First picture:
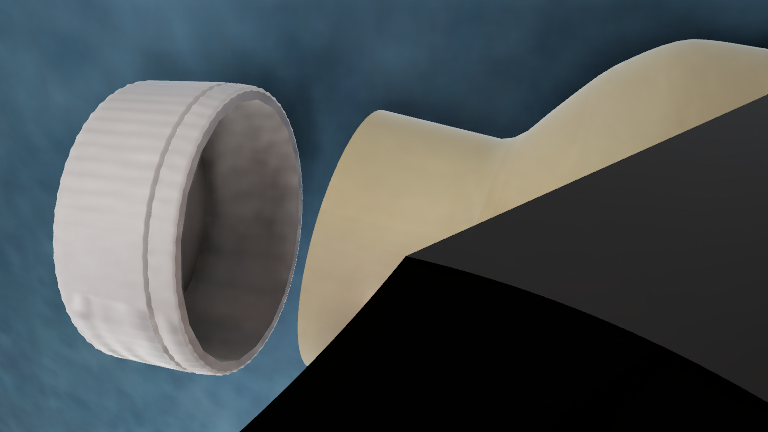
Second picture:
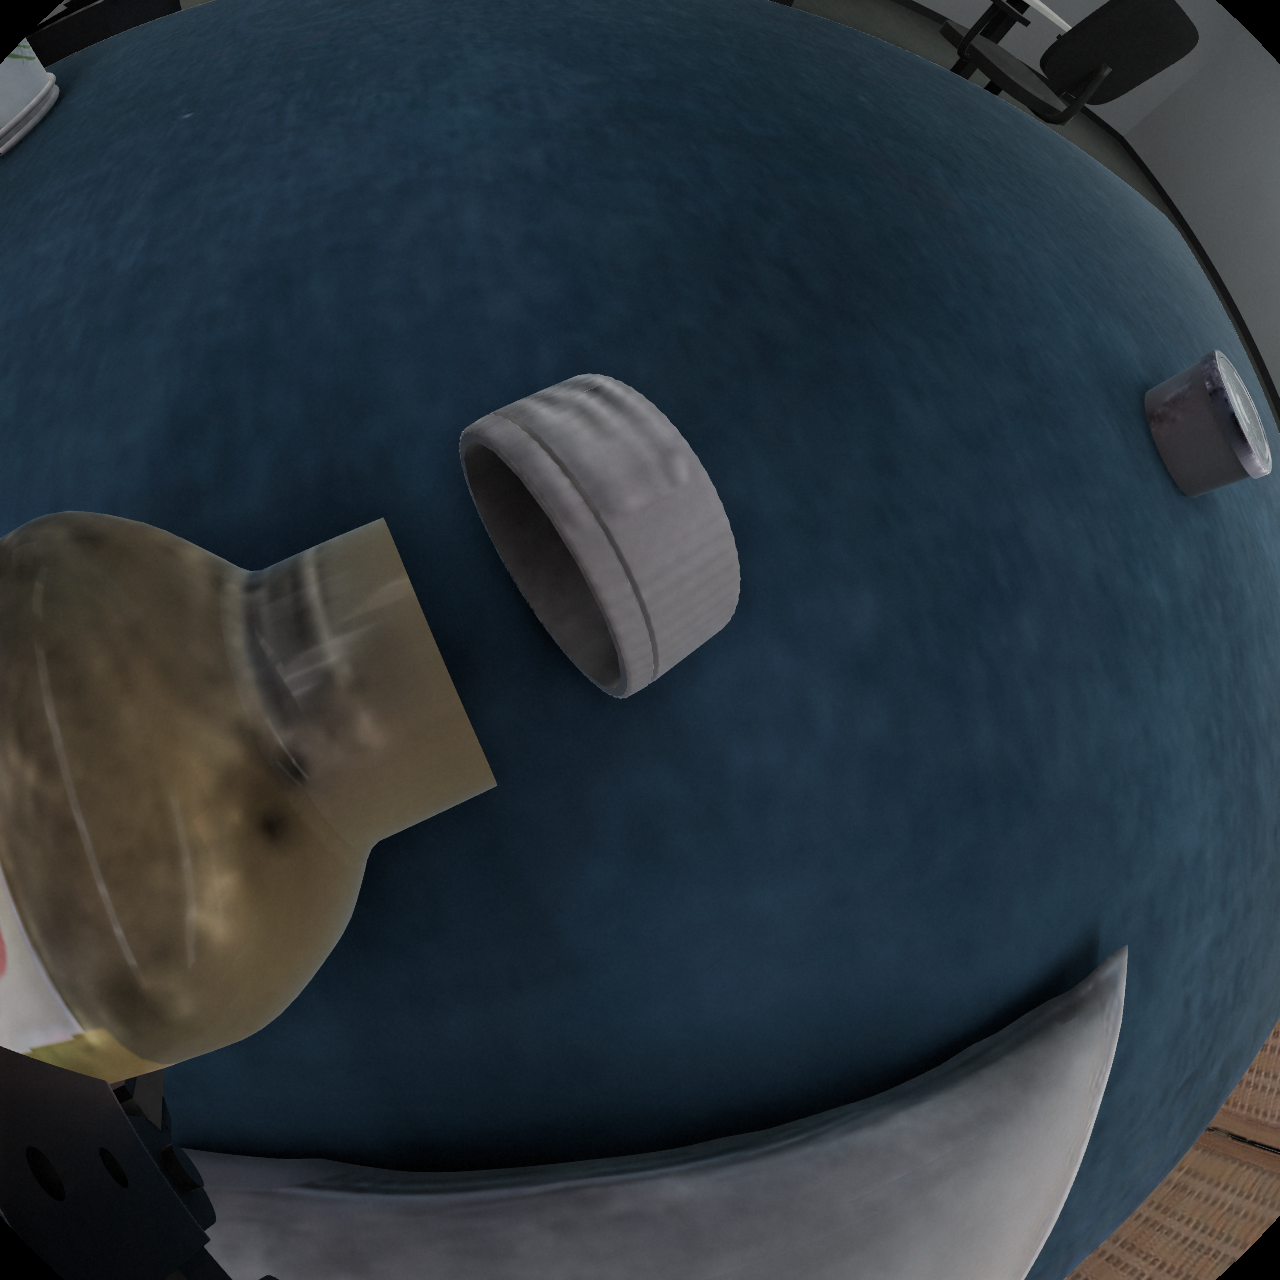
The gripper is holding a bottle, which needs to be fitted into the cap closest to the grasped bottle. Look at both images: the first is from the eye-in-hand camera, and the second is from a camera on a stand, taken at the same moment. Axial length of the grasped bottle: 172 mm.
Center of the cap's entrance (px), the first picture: x=248, y=231
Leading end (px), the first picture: x=351, y=239
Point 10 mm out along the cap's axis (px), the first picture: x=314, y=239
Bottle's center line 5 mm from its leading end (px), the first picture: x=387, y=249
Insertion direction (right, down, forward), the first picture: [-0.95, -0.10, 0.29]
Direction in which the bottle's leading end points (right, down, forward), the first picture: [-0.94, -0.26, 0.23]
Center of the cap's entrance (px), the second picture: x=535, y=568
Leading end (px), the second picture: x=435, y=653
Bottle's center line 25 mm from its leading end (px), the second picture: x=255, y=735
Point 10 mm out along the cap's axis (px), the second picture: x=470, y=609
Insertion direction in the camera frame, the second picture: [0.79, -0.54, 0.29]
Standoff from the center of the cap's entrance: 17 mm
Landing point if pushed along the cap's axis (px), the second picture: x=548, y=581
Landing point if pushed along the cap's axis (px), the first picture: x=237, y=226

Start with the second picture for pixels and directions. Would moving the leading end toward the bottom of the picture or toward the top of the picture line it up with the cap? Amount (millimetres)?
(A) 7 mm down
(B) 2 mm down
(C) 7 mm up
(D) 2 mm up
D

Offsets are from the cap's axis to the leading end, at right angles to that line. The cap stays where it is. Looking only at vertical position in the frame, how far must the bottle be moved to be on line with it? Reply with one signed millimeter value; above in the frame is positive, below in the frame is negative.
+2 mm

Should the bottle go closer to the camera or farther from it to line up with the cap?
Farther

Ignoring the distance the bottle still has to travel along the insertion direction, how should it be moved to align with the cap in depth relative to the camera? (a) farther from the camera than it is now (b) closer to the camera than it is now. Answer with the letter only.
a

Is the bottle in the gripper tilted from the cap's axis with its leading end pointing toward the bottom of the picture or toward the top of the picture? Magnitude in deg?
9° down

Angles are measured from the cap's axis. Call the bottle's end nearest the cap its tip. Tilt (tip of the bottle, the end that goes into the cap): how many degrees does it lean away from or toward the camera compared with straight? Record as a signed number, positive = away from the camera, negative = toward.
2°

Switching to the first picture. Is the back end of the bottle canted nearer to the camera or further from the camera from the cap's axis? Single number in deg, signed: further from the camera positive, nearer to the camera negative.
4

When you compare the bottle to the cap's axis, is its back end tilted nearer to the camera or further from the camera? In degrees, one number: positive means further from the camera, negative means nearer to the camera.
4
